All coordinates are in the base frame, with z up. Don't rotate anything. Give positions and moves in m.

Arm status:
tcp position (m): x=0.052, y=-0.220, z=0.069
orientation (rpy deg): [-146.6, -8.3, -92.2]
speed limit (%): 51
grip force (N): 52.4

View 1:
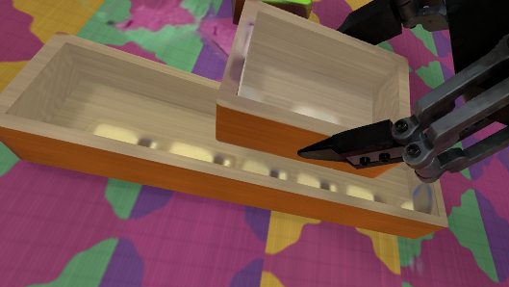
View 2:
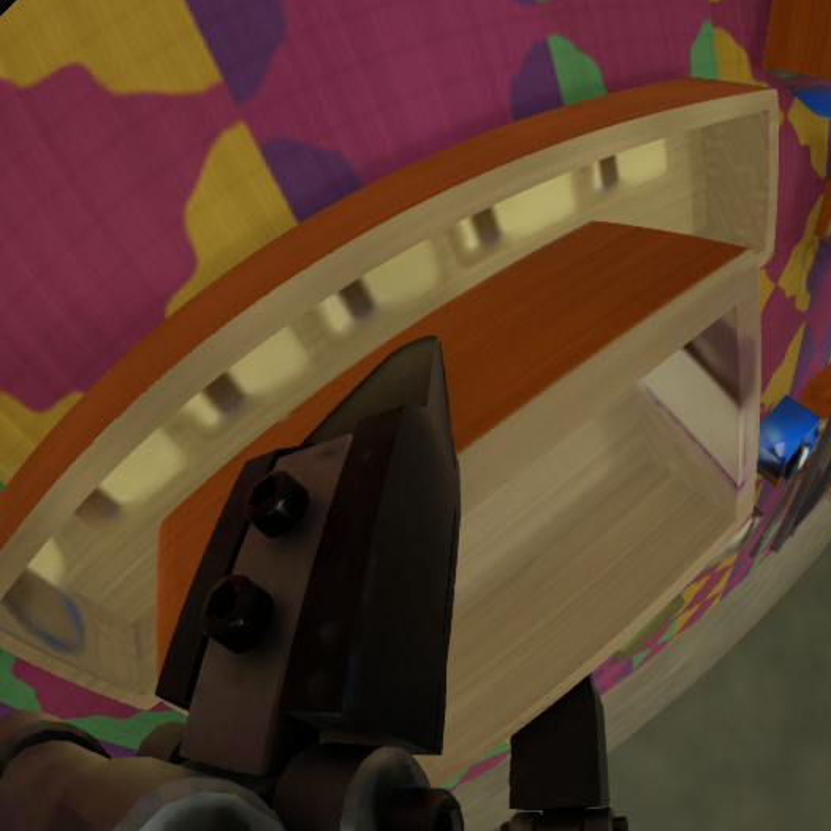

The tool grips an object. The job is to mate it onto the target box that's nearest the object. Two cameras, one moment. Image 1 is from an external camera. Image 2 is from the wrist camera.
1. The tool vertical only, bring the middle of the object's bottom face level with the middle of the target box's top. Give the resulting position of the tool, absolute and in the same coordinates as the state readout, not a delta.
x=0.052, y=-0.220, z=0.046

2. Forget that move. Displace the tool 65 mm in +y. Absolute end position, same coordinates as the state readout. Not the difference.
x=0.052, y=-0.155, z=0.069

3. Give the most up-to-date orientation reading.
[-146.6, -8.3, -92.2]
